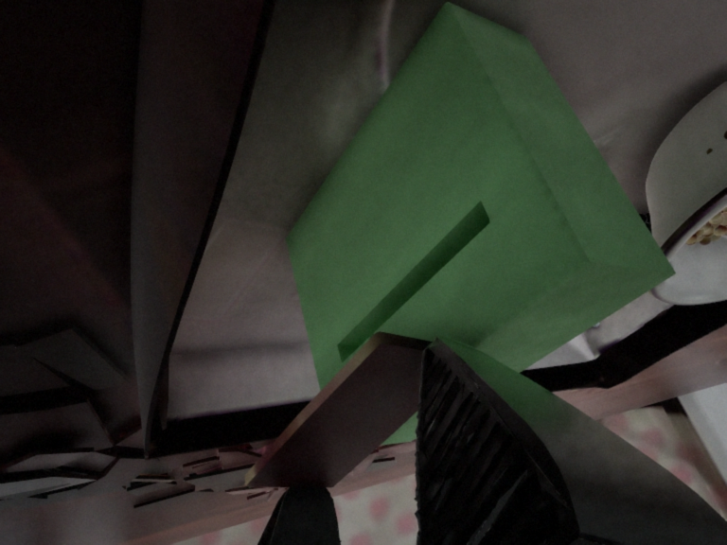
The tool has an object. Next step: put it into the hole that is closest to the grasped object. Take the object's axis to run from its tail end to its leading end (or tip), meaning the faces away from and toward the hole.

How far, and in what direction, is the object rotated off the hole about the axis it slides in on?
7.4 degrees counterclockwise
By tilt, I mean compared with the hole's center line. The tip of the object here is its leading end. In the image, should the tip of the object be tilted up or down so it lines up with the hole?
up
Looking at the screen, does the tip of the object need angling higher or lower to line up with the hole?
Higher
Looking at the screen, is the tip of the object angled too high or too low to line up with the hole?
Too low
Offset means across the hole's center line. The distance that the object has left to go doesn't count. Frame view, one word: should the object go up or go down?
up
